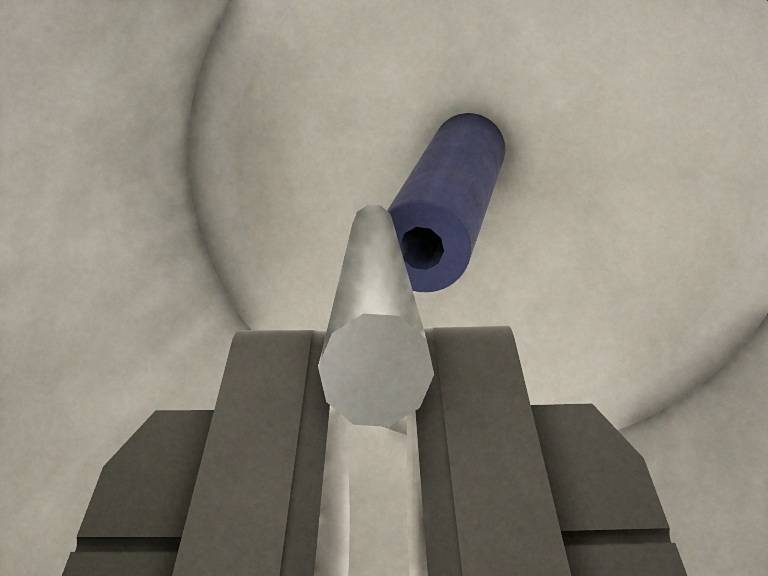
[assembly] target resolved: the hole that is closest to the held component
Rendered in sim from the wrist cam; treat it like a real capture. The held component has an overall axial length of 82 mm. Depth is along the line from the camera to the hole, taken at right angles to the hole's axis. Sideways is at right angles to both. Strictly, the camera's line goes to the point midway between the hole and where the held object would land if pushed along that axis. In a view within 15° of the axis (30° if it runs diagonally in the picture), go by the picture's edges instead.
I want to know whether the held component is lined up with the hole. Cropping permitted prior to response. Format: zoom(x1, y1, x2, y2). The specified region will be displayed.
zoom(260, 90, 520, 350)
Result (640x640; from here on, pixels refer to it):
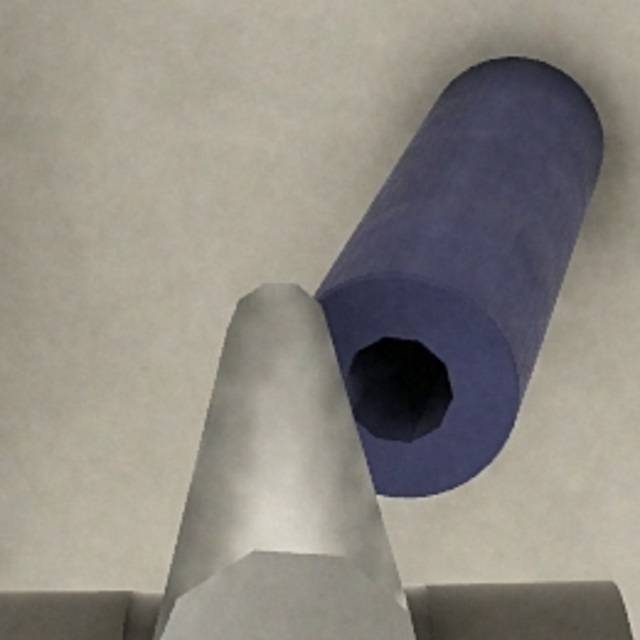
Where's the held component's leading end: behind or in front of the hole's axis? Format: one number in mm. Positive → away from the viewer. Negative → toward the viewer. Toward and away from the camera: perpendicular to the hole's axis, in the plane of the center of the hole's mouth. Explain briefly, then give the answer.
Leading end at (277, 333), hole at (397, 390)
Gap along the axis ≈ 3.0 mm
Pushed straight in, it lands at (289, 314)
Its miss has a component of 13.4 px toward the viewer
Scale that way ≈ 15.67 px/mm
Offset = 13.4 / 15.67 = 0.9 mm
Final answer: -0.9
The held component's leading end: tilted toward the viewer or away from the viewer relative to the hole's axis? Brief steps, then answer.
If it were straight, the held component would be seen about 25° from end-on
It's seen about 5° from end-on
Its back end leans 25 - 5 = 20° toward the viewer, so its leading end points away from the viewer
Final answer: away
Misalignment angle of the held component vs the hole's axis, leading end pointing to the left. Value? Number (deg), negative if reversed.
4
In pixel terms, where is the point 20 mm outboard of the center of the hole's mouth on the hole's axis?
(326, 539)
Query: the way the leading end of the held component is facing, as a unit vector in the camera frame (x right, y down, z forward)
[-0.02, -0.16, 0.99]
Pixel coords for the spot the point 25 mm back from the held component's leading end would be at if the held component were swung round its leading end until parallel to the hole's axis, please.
(156, 520)
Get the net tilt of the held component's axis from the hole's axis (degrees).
21
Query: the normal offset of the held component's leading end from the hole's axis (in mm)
7.7
